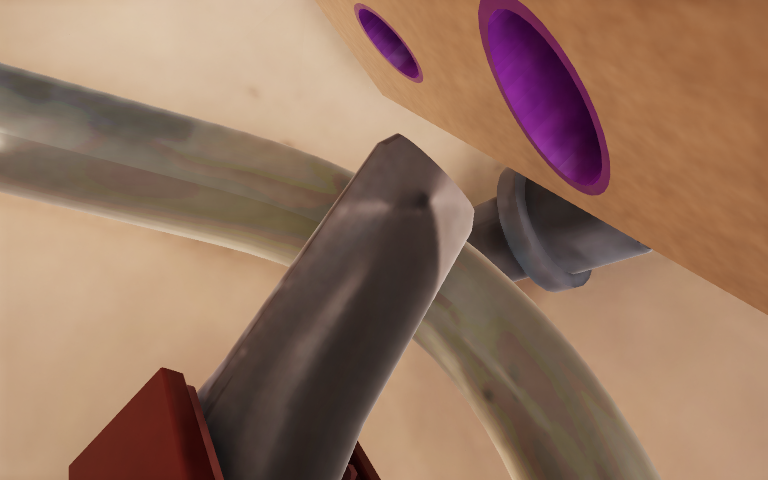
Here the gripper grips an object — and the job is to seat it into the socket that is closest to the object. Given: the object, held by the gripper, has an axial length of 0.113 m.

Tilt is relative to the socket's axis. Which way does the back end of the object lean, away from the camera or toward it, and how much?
Toward the camera, 5 degrees.
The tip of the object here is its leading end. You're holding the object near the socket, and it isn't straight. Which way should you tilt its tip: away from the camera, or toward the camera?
toward
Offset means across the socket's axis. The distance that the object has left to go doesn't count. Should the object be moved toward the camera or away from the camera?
toward the camera
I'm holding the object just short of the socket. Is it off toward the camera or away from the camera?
It's off away from the camera.
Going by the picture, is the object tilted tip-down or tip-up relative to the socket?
tip-up
